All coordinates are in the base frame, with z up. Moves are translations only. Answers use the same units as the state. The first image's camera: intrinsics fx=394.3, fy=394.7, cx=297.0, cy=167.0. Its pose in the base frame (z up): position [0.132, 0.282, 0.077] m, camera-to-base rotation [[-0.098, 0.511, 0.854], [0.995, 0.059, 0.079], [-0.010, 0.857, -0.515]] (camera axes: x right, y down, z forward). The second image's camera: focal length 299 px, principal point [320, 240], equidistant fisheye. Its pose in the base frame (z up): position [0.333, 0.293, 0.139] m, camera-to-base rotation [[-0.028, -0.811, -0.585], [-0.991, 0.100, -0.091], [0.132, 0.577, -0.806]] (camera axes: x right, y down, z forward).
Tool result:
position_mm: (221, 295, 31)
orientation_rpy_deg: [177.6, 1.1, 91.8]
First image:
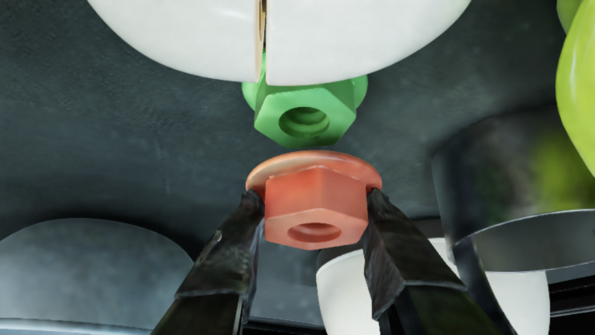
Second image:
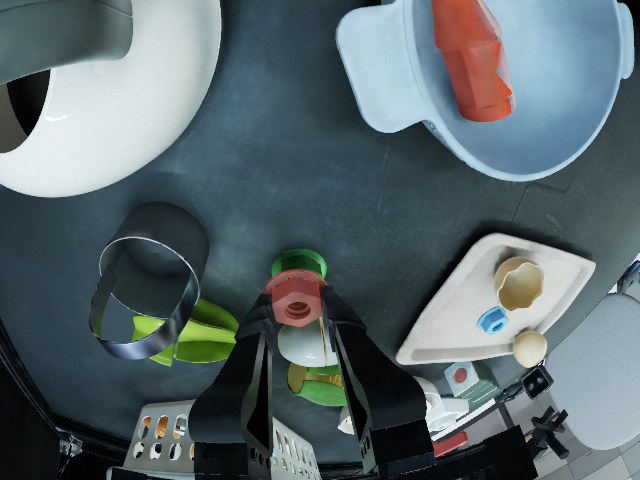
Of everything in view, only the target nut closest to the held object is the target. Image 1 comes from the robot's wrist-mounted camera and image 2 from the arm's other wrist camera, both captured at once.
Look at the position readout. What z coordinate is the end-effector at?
31 mm
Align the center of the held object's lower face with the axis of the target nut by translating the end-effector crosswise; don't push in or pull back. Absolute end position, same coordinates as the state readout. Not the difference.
(214, 292, 31)
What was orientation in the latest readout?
[177.6, 1.1, 91.8]
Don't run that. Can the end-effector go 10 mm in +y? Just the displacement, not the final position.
(0, 10, 0)
